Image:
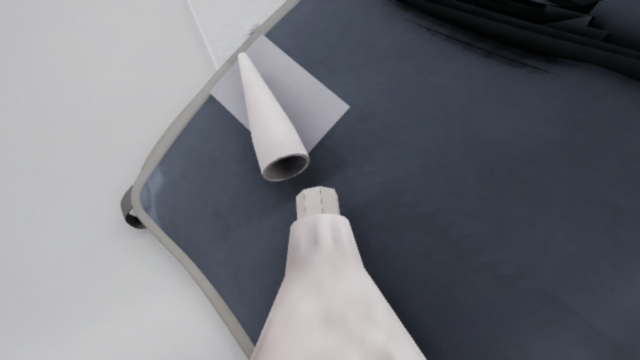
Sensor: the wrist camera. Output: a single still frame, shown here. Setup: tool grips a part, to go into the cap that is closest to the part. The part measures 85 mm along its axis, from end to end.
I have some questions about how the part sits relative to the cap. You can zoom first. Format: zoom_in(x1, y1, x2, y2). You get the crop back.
zoom_in(220, 30, 550, 360)
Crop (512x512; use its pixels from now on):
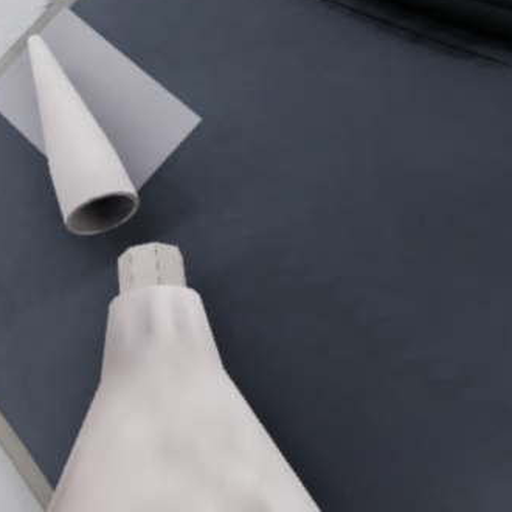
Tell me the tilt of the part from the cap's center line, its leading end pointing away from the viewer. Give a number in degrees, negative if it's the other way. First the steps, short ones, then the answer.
If it were straight, the part would be seen about 70° from end-on
It's seen about 64° from end-on
Its rear end leans 70 - 64 = 6° toward the viewer, so its leading end points away from the viewer
So: 6
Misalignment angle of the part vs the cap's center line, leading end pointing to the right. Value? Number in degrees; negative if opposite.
16
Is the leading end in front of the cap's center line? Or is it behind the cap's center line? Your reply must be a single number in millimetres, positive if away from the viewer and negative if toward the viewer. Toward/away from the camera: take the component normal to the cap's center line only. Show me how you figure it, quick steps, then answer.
Leading end at (150, 257), cap at (103, 214)
Gap along the axis ≈ 13.8 mm
Pushed straight in, it lands at (124, 196)
Its miss has a component of 8.8 px toward the viewer
Scale that way ≈ 2.34 px/mm
Offset = 8.8 / 2.34 = 3.8 mm
So: -3.8
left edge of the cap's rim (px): (72, 226)
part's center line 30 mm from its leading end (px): (168, 434)
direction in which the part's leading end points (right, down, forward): [-0.10, -0.87, 0.49]
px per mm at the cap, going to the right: 5.0
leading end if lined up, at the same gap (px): (127, 274)
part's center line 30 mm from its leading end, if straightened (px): (219, 421)
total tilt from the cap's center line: 17 degrees
